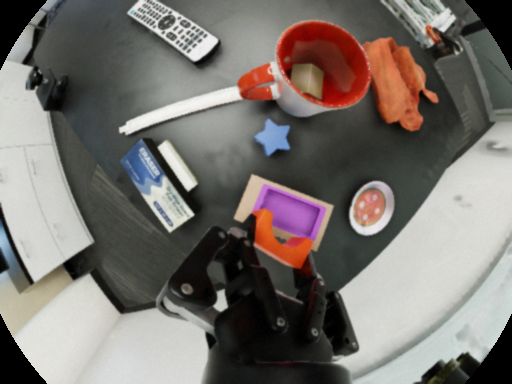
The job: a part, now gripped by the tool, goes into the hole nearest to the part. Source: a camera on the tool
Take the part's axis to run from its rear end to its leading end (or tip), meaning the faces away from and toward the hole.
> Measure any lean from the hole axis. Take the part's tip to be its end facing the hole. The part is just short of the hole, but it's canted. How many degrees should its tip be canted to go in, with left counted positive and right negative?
-26.9°

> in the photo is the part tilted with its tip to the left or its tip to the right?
left

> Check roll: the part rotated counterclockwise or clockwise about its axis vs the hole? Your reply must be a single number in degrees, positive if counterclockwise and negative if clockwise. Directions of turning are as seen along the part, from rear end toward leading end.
-9.8

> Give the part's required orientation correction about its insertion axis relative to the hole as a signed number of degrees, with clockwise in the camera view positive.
-9.8°

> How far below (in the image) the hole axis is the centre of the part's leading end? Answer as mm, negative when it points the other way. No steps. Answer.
28

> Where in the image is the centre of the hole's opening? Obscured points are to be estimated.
(289, 212)

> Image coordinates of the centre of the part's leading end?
(269, 239)

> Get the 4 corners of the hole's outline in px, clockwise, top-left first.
(267, 188), (320, 208), (310, 236), (256, 216)

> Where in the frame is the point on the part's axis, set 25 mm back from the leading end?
(281, 240)

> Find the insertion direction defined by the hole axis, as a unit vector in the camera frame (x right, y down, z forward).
[0.10, 0.15, 0.98]

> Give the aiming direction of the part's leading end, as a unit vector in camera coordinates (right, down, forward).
[-0.36, 0.18, 0.92]

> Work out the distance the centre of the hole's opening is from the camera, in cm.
22.4 cm

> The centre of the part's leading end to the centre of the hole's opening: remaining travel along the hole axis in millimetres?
Can't tell exactly when looking along the axis: about 18 to 42 mm. A look from the side would help.

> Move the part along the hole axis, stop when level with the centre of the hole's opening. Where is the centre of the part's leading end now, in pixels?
(270, 237)

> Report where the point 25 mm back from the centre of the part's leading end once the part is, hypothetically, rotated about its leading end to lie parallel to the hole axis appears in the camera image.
(269, 241)
